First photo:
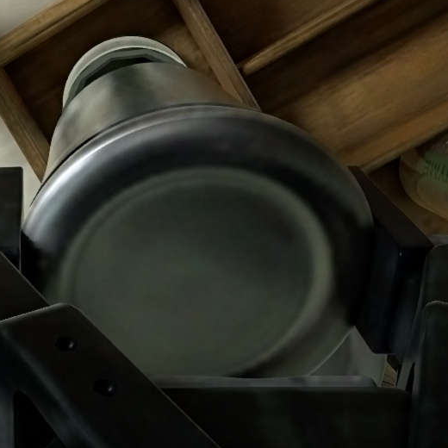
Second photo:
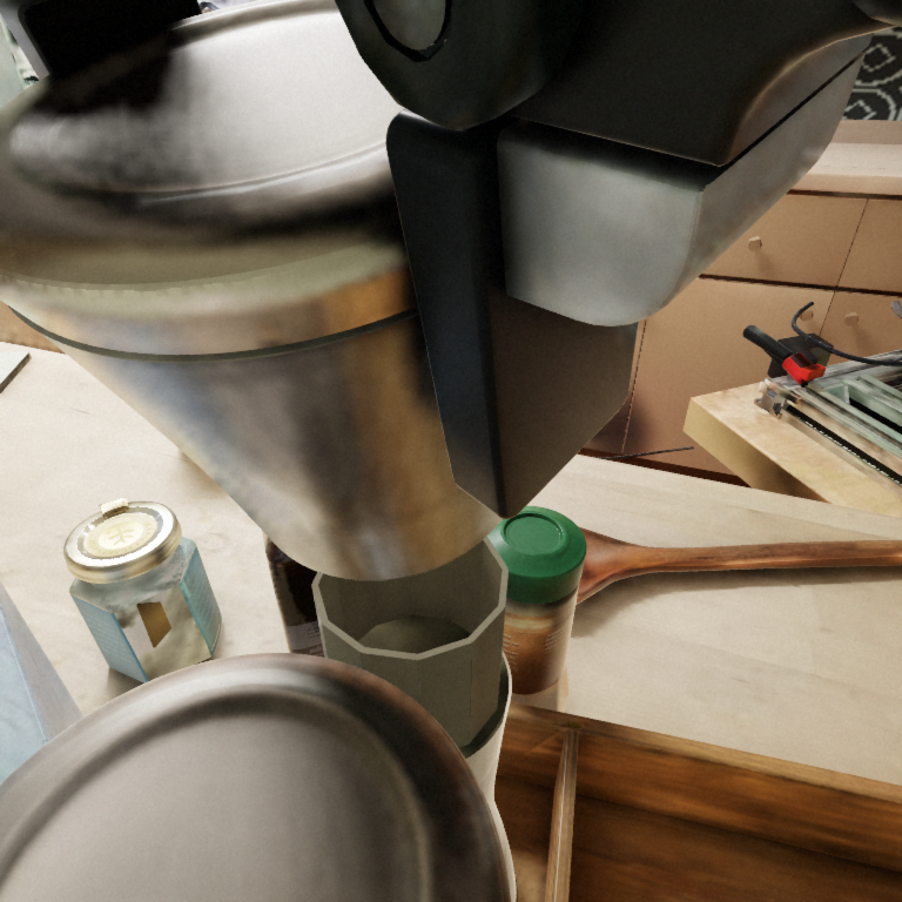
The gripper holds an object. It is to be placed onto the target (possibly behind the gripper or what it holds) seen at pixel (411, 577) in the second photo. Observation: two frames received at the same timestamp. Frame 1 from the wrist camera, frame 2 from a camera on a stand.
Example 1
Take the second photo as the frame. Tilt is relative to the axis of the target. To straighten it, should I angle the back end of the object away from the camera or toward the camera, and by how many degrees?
Away from the camera, 16 degrees

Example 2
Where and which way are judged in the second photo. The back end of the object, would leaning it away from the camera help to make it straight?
Yes

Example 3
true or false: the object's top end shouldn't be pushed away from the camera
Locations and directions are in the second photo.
false

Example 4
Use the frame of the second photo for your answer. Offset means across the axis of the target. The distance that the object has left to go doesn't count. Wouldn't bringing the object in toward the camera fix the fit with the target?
No

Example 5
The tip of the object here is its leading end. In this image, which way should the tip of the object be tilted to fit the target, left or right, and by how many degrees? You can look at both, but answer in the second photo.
Left, 8 degrees

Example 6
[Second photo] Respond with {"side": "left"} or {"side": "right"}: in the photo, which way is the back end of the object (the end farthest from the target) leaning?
{"side": "left"}

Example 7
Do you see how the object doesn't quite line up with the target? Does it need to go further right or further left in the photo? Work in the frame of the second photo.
It needs to go further right.
